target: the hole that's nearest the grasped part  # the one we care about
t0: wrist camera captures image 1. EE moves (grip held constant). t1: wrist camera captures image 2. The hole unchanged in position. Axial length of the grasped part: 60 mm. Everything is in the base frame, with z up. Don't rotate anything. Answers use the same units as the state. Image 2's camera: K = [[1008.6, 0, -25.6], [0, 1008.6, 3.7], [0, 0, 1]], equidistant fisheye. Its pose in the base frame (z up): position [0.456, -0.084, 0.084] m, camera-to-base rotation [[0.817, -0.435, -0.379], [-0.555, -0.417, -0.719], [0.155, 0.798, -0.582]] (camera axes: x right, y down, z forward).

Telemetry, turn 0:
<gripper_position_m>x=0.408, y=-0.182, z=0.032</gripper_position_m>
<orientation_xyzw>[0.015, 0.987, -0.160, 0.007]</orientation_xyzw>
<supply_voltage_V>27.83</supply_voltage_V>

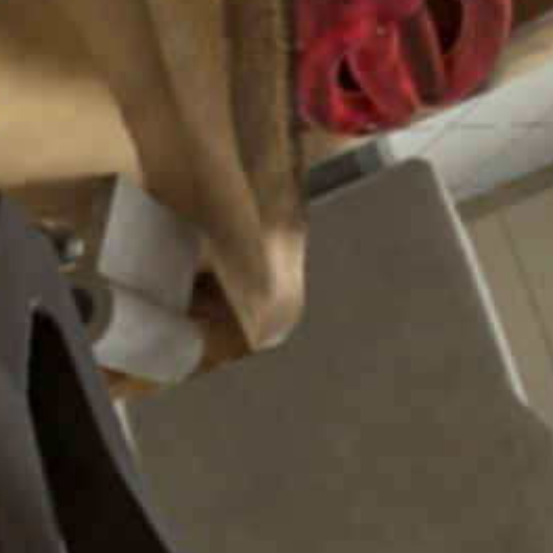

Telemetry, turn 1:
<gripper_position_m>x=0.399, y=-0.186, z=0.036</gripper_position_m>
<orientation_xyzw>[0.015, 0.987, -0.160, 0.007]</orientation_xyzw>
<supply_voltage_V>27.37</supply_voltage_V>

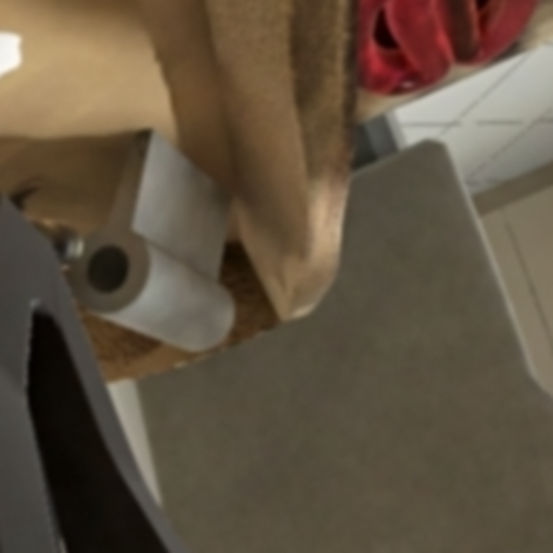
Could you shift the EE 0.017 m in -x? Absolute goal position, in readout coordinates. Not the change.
x=0.382, y=-0.186, z=0.036

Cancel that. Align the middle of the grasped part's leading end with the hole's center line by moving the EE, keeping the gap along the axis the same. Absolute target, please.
x=0.397, y=-0.186, z=0.035

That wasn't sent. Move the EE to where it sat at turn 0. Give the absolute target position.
x=0.408, y=-0.182, z=0.032
